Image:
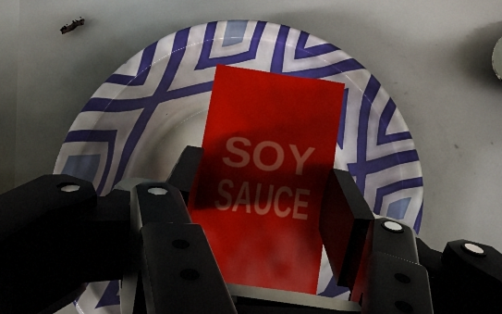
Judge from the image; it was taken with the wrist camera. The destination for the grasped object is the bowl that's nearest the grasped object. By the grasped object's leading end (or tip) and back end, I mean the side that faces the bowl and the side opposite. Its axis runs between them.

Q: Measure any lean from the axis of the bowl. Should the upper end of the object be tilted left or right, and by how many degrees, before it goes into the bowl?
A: Left, 7.4 degrees
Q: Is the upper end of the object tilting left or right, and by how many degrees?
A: Right, 7.4 degrees
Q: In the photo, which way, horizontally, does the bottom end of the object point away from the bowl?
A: Left
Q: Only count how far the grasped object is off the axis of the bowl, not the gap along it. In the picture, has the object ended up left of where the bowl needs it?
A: No
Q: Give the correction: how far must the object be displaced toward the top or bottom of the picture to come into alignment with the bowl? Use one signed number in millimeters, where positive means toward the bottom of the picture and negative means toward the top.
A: -2.0 mm
